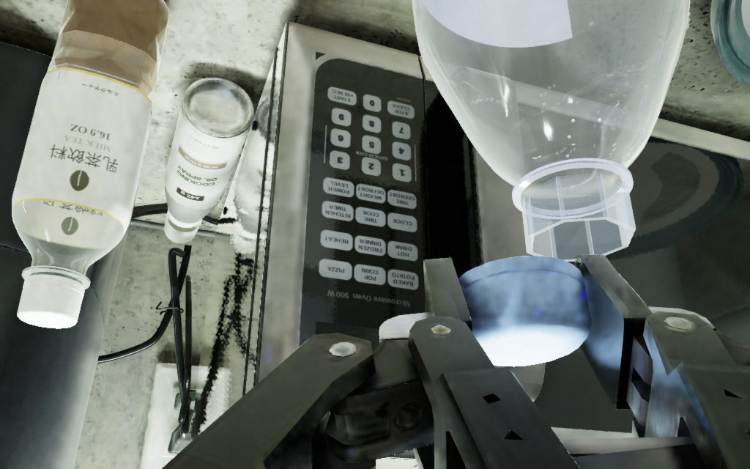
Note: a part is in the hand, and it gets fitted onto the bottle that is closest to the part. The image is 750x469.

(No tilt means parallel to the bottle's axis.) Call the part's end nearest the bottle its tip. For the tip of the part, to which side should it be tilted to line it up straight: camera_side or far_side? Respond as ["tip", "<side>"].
["tip", "camera_side"]
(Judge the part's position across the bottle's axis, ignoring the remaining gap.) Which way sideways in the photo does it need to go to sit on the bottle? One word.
right
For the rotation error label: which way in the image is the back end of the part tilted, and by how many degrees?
Right, 3°
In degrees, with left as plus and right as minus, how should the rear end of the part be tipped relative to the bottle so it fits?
+3°
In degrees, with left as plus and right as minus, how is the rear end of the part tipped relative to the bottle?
-3°
